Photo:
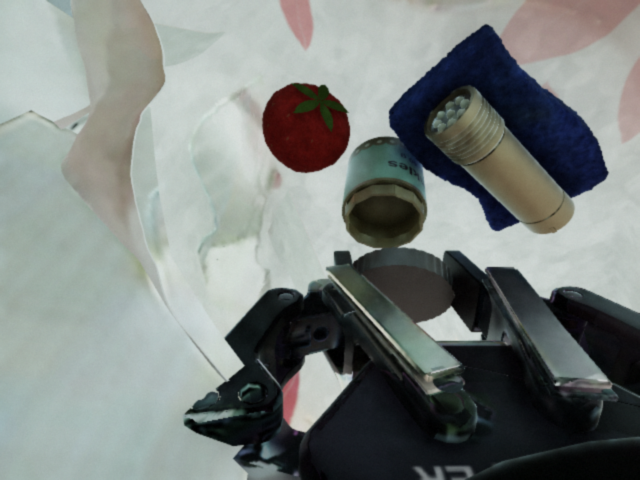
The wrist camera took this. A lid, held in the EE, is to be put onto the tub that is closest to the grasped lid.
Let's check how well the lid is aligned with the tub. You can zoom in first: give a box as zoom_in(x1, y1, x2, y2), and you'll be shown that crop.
zoom_in(330, 160, 500, 330)
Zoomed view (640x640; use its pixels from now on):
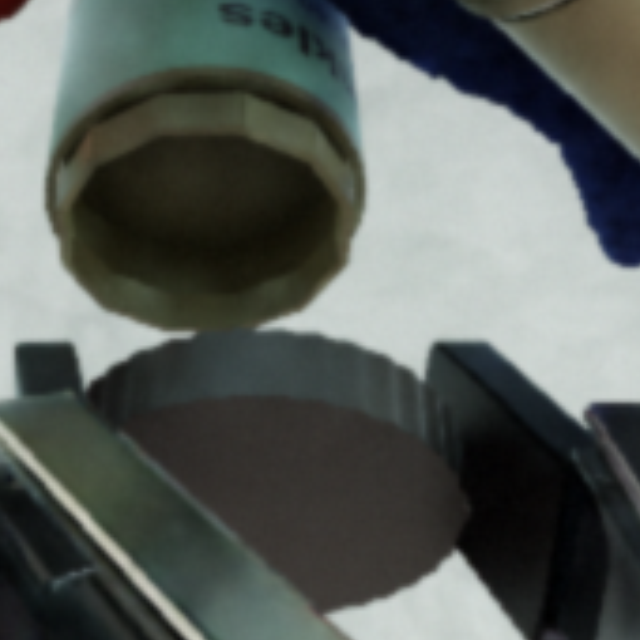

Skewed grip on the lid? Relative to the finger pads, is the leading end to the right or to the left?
Right

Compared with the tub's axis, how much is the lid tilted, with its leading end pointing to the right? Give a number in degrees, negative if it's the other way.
0.6

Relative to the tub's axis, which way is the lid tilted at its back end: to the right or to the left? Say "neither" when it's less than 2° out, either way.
neither

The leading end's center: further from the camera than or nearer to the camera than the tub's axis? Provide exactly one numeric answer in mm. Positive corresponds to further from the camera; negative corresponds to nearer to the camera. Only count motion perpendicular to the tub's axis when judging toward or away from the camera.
3

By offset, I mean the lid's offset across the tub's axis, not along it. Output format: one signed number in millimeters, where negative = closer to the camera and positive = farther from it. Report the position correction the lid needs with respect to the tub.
-3
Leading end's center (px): [255, 453]
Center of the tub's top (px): [201, 239]
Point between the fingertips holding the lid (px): [241, 405]
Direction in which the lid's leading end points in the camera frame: [0.14, -0.74, 0.66]

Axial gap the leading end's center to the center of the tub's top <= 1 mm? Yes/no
No
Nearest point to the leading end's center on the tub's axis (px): [199, 435]
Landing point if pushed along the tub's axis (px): [251, 255]
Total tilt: 0.6°
